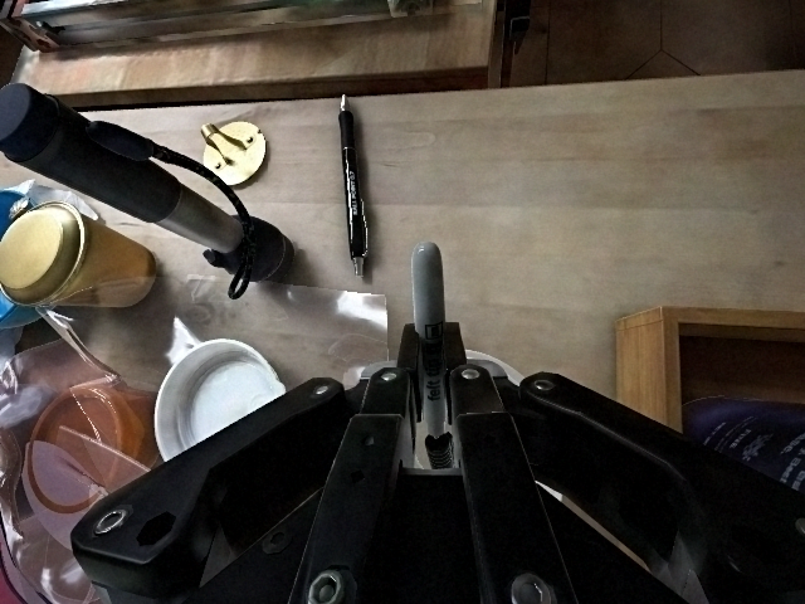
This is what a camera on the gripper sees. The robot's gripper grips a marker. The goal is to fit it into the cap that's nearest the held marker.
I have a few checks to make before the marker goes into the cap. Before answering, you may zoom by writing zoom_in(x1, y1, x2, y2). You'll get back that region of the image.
zoom_in(380, 370, 510, 500)
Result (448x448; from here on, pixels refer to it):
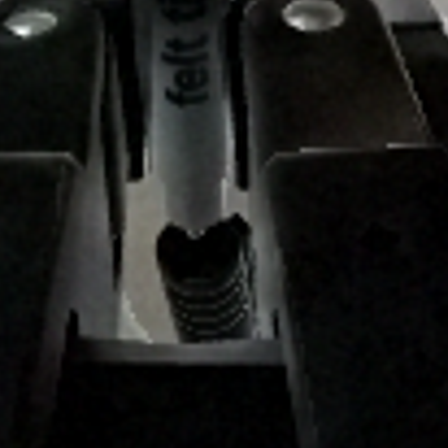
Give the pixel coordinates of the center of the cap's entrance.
(197, 245)
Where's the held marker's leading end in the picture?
(195, 233)
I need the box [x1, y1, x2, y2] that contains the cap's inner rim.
[160, 213, 234, 280]
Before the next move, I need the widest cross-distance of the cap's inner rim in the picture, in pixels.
75 px
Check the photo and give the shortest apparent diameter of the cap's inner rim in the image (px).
66 px
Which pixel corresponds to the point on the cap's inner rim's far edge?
(190, 214)
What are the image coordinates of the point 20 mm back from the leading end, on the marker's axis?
(190, 142)
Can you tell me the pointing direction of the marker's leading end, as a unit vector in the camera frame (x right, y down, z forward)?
[0.09, 0.83, 0.56]
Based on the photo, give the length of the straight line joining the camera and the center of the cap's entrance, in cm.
18.6 cm
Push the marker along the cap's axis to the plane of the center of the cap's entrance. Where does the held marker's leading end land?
(197, 245)
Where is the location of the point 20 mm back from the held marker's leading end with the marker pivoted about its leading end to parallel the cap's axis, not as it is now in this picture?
(174, 140)
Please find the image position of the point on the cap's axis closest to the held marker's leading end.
(194, 233)
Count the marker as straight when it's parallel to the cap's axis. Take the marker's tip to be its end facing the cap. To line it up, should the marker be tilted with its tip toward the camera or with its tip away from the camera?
Tilt it 2° with its tip toward the camera.
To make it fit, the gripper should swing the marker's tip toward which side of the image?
Right
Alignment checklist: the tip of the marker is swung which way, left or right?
left
